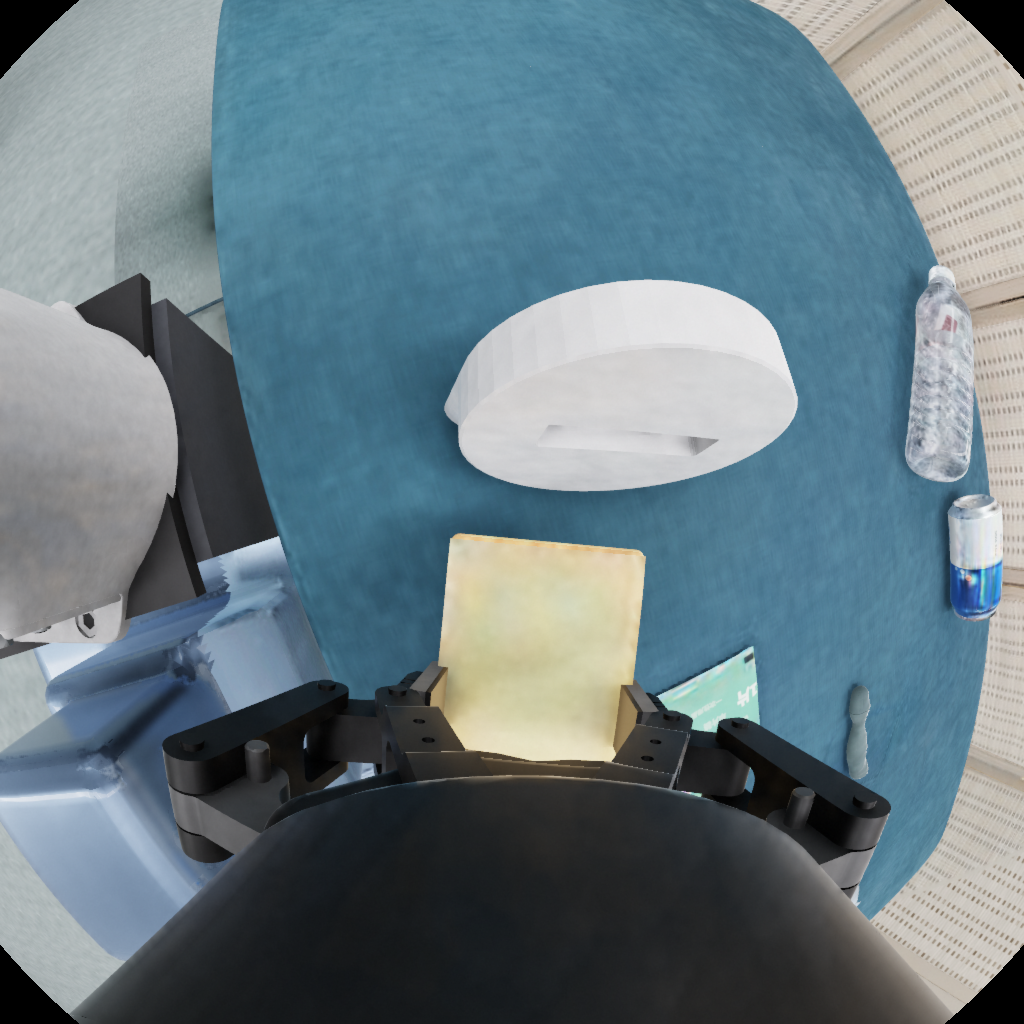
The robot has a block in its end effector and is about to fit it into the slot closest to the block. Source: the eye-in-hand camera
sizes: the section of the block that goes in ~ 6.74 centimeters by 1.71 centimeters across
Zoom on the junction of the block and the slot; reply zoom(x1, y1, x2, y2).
zoom(140, 240, 720, 820)
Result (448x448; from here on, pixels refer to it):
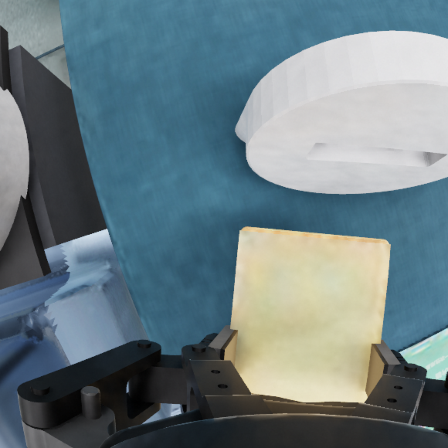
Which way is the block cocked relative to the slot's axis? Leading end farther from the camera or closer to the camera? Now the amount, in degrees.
Closer, 6°
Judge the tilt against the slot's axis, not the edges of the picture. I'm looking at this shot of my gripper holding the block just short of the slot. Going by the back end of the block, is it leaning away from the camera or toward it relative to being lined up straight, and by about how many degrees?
Away from the camera, 6°
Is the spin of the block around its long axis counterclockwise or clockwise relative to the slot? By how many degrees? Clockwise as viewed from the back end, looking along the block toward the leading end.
Counterclockwise, 16°
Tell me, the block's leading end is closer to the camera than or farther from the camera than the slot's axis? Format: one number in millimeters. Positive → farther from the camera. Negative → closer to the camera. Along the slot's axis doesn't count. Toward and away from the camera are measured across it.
4.2
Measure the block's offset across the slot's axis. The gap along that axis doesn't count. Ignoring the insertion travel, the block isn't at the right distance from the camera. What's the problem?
It's too far from the camera.
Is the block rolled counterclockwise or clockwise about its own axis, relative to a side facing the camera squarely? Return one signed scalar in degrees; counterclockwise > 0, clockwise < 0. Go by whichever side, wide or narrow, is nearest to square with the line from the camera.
-1
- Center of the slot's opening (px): (379, 156)
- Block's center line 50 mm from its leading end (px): (304, 339)
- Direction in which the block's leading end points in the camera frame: [0.10, -0.99, 0.12]
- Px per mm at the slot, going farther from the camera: 0.8
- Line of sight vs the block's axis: 86°
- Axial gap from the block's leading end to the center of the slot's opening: 32.6 mm
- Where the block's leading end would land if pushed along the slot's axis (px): (311, 166)
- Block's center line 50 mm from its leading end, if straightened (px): (322, 341)
